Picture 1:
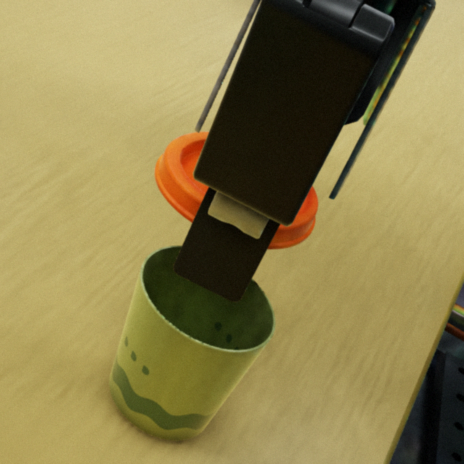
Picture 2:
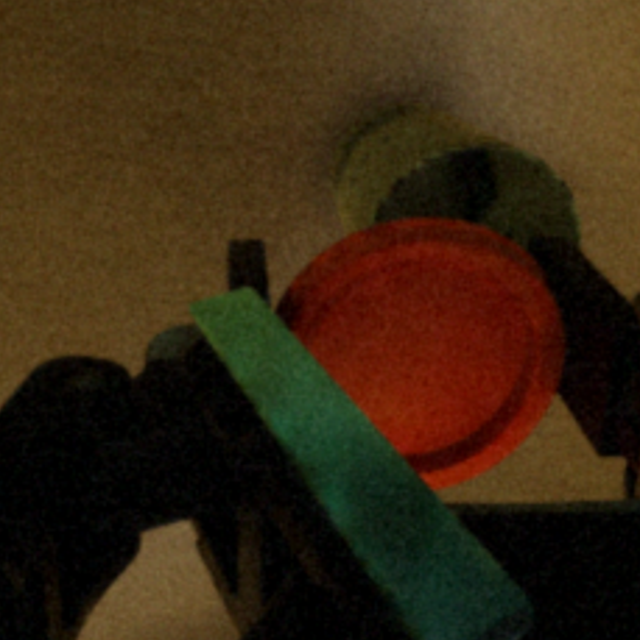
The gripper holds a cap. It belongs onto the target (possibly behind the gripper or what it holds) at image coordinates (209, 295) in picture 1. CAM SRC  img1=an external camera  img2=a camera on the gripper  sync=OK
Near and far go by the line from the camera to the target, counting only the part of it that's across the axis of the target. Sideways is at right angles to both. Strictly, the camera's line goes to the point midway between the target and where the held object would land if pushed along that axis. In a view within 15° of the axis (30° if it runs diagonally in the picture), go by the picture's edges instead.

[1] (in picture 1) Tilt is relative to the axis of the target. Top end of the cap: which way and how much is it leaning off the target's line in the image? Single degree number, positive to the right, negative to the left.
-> -4°

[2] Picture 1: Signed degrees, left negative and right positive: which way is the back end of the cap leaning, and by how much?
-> -4°

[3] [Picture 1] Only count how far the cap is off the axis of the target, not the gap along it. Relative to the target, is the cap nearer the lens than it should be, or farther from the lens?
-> Farther

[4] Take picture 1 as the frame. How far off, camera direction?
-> 17.8 mm too far from the camera.

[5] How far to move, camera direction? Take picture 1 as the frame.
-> 17.8 mm toward the camera.

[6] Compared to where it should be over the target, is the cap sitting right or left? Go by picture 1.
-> left

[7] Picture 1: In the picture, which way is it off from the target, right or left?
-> left

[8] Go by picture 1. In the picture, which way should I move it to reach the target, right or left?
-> right
